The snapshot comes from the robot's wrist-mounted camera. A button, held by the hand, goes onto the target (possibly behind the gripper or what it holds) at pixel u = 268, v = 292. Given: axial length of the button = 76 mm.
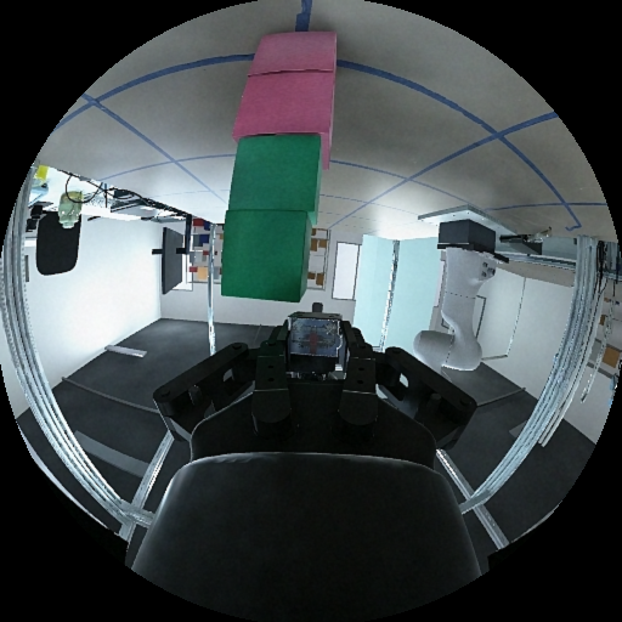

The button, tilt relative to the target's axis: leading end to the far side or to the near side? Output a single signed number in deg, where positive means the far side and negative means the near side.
7

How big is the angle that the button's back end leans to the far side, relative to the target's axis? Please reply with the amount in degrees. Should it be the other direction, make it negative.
-7

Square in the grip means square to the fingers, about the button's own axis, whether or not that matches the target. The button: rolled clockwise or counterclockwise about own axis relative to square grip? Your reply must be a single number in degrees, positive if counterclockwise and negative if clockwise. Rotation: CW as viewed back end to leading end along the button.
7

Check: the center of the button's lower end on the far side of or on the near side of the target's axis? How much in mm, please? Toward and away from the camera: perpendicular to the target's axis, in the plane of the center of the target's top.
Hard to tell from this view: probably between 14.0 mm to the near side and 3.0 mm to the far side. I'd look again from closer, or from another side.

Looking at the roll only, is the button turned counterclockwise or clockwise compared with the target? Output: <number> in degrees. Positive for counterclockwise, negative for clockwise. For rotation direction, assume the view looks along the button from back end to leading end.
6

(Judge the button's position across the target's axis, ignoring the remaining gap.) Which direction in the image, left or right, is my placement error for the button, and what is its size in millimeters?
Right, 33.0 mm

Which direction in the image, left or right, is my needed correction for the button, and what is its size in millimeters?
Left, 33.0 mm

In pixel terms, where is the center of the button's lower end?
(316, 314)

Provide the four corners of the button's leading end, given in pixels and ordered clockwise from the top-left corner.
(286, 315), (295, 311), (342, 313), (342, 319)

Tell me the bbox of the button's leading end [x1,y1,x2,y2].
[286, 311, 342, 319]

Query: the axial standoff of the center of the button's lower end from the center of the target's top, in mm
12.3

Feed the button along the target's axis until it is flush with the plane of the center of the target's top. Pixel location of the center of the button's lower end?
(318, 296)

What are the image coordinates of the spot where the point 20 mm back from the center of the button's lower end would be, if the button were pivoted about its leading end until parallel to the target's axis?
(313, 342)
